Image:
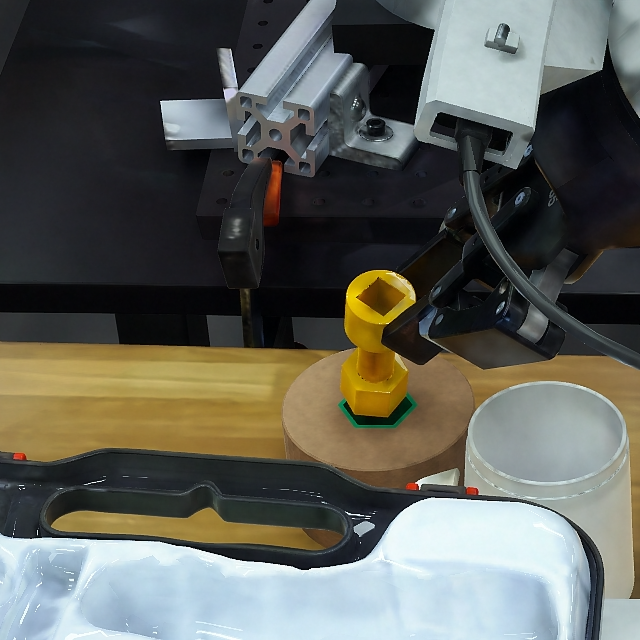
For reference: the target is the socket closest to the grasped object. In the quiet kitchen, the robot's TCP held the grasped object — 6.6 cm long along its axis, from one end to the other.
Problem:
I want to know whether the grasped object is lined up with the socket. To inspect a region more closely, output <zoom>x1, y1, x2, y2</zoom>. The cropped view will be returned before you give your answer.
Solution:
<zoom>230, 190, 520, 480</zoom>
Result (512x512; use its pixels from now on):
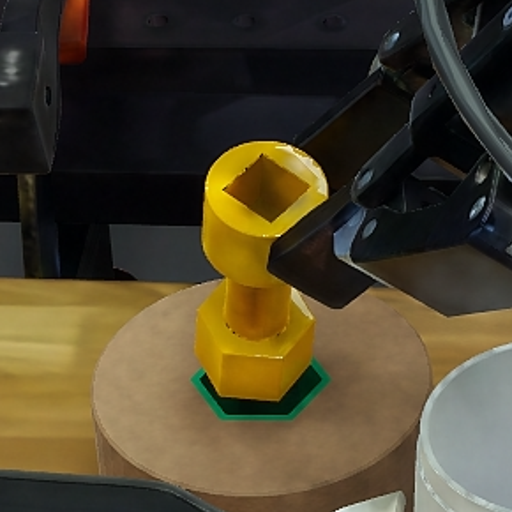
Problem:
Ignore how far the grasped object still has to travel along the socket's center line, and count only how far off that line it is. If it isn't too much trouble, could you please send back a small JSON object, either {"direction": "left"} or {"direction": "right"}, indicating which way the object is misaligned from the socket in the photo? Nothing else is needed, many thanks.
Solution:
{"direction": "left"}
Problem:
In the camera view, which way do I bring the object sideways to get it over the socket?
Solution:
To the right
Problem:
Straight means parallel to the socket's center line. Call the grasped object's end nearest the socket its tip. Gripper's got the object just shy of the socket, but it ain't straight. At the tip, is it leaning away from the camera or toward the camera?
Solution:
Away
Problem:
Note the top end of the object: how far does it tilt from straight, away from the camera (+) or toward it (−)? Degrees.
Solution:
-14°
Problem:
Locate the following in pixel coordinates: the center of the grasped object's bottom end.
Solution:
[252, 358]
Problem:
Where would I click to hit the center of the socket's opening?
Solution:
[260, 379]
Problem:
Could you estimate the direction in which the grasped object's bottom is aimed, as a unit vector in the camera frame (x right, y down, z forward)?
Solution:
[-0.04, 0.62, 0.78]
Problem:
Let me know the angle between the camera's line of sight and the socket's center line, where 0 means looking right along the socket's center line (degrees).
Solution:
50°
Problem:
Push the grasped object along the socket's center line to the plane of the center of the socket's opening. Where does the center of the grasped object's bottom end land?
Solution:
[254, 379]
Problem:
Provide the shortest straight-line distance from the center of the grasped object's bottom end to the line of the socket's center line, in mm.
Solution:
1.6 mm
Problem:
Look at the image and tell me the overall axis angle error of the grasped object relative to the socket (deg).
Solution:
15°
